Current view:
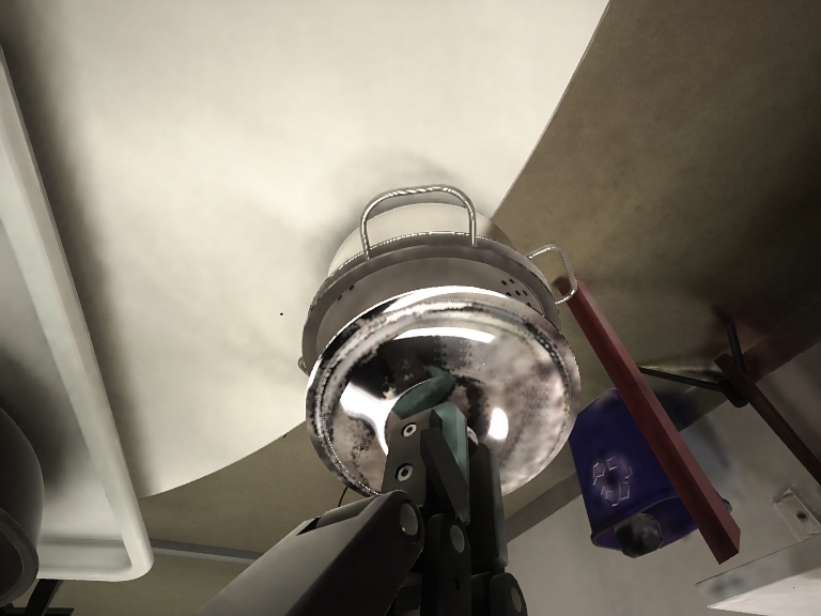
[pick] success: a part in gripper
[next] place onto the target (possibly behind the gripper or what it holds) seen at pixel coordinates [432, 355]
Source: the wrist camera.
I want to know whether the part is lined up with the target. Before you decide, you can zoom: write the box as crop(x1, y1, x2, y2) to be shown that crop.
crop(240, 106, 750, 616)
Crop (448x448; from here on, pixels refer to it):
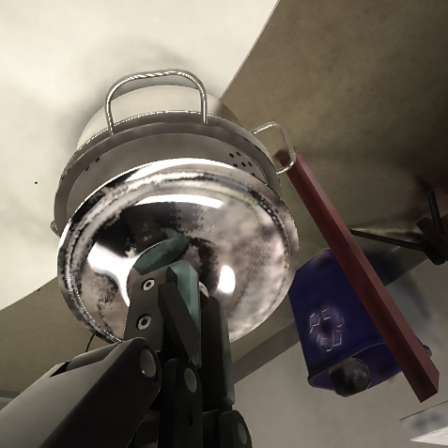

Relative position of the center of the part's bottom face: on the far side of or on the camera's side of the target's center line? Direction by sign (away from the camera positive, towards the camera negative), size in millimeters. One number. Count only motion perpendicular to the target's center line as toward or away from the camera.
4.7

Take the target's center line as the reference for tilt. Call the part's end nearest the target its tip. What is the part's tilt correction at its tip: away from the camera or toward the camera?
The tip needs 15° toward the camera.

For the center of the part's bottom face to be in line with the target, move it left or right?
left

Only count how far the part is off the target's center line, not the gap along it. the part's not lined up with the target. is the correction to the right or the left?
to the left

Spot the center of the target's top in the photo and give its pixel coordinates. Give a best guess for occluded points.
(168, 219)

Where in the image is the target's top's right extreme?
(282, 203)

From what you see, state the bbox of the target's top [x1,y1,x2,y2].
[53, 122, 281, 284]

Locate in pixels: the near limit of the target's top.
(154, 123)

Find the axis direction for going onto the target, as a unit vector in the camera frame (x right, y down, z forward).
[-0.06, -0.64, 0.77]

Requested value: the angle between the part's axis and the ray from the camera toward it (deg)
40

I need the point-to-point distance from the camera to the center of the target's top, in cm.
16.5 cm

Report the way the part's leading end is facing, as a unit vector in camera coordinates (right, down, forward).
[-0.06, -0.42, 0.91]

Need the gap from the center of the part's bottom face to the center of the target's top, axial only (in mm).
23.6

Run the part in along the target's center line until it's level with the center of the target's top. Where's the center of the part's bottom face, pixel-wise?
(172, 225)

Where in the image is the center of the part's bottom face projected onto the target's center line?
(174, 262)

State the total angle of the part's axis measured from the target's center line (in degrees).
15
